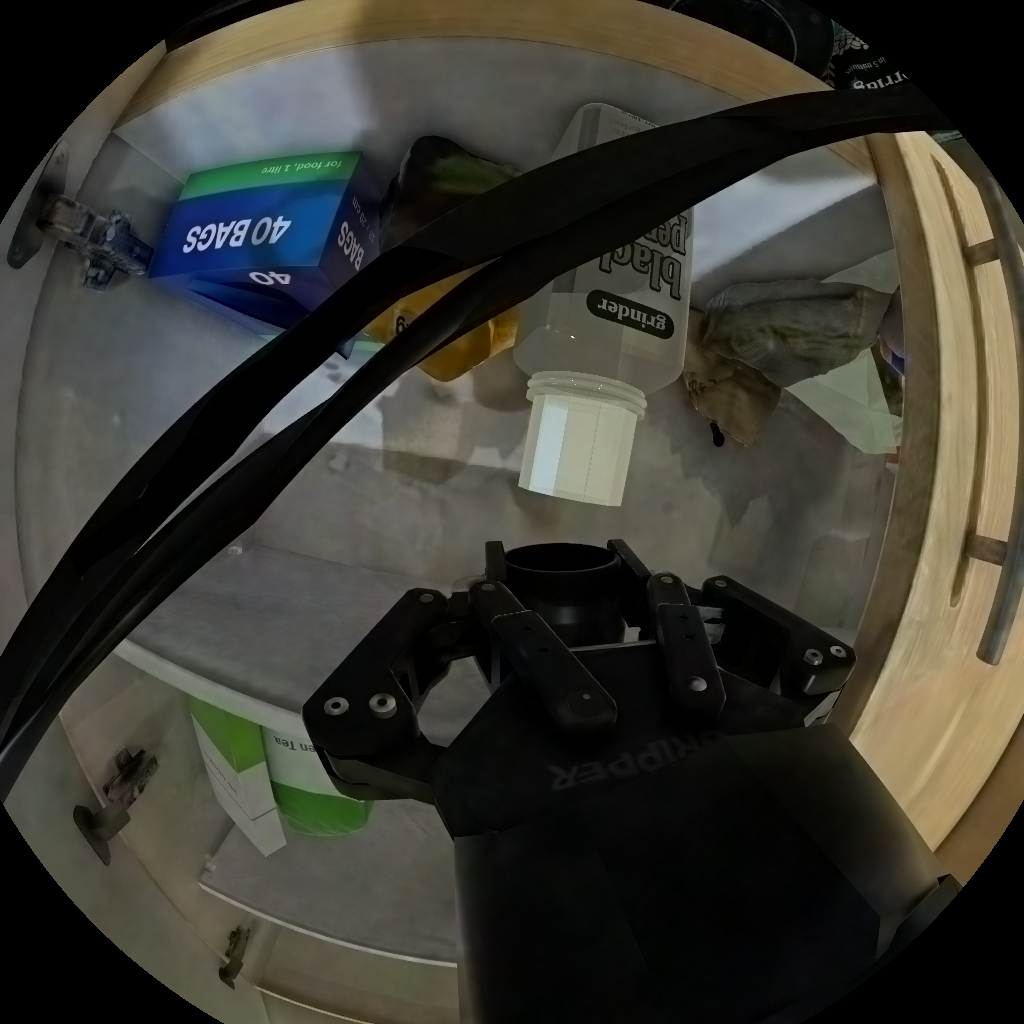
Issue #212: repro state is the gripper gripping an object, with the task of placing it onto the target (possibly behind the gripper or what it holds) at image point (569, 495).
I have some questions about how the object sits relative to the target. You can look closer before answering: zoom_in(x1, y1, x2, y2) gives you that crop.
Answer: zoom_in(440, 450, 650, 660)
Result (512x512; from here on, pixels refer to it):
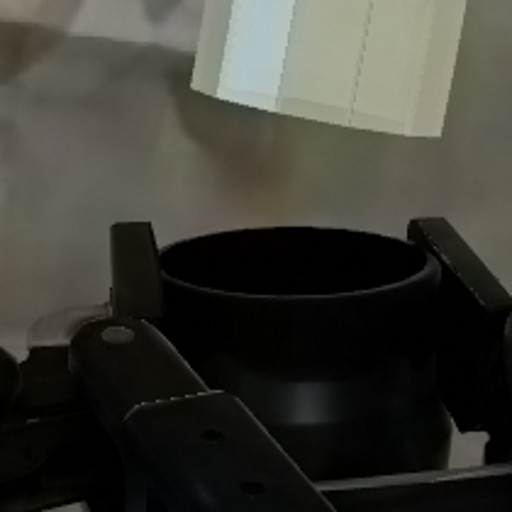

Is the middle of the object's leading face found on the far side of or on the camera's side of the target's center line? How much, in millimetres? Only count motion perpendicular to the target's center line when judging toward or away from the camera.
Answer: Unclear from this view: probably between 20.0 mm to the camera's side and 2.0 mm to the far side. I'd look again from closer, or from another side.

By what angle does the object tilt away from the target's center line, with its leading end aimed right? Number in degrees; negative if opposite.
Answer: -11

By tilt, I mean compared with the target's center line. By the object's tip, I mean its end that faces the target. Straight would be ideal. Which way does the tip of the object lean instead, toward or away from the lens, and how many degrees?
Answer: Toward the lens, 2°

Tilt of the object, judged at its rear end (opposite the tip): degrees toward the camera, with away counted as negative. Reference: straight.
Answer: -2°
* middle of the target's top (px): (316, 110)
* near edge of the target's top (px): (313, 121)
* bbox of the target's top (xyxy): [193, 85, 439, 137]
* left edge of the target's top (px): (191, 86)
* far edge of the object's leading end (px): (297, 224)
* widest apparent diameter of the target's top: 250 px
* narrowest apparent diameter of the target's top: 20 px
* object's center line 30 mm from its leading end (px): (291, 429)
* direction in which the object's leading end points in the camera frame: [-0.03, -0.99, -0.15]
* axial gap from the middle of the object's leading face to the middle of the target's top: 23.0 mm
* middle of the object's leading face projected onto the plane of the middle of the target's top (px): (320, 114)
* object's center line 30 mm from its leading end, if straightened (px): (255, 427)
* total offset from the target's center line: 6.8 mm
